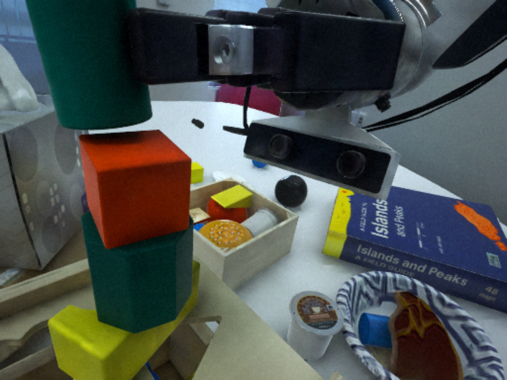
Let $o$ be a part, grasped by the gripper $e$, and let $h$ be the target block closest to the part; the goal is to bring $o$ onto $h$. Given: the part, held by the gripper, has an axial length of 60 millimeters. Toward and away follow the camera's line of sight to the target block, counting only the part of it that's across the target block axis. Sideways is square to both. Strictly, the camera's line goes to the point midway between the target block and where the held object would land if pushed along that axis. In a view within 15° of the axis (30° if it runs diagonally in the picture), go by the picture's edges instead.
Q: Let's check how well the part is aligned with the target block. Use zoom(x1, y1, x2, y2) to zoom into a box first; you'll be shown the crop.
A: zoom(30, 0, 280, 250)
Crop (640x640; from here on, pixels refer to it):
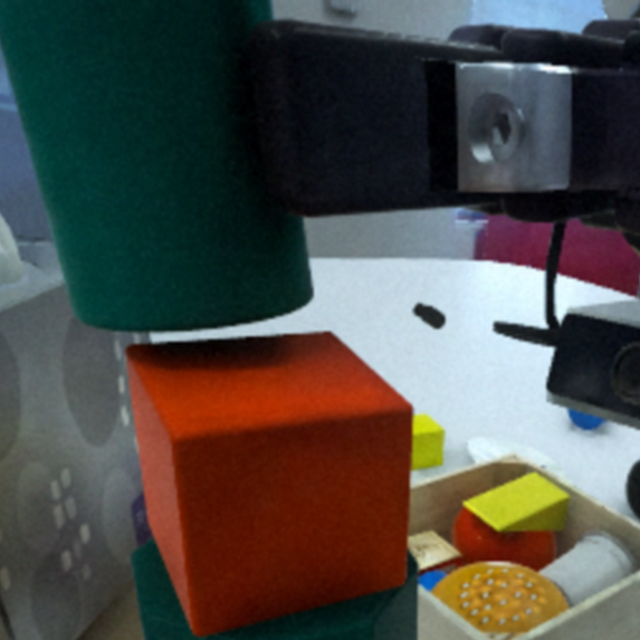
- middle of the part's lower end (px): [201, 308]
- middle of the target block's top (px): [266, 371]
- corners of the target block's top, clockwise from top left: [121, 340], [332, 328], [418, 403], [171, 433]
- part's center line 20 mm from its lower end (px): [169, 153]
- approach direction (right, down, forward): [-0.14, 0.87, 0.47]
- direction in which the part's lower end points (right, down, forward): [0.01, 0.90, 0.43]
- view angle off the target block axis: 69°
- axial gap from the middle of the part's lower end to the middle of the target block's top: 3.5 mm
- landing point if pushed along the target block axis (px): [203, 332]
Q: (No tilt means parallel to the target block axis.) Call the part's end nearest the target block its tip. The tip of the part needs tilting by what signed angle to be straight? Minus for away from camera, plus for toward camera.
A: -6°
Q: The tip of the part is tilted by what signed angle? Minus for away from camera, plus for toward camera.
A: +6°
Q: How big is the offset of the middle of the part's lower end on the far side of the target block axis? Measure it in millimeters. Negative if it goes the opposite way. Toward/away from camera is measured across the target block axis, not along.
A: 15.3
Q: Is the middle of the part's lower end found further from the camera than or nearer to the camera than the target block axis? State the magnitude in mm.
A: 15.3 mm further
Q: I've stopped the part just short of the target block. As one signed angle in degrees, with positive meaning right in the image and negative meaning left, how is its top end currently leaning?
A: -7°
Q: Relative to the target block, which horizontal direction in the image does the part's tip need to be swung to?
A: Left
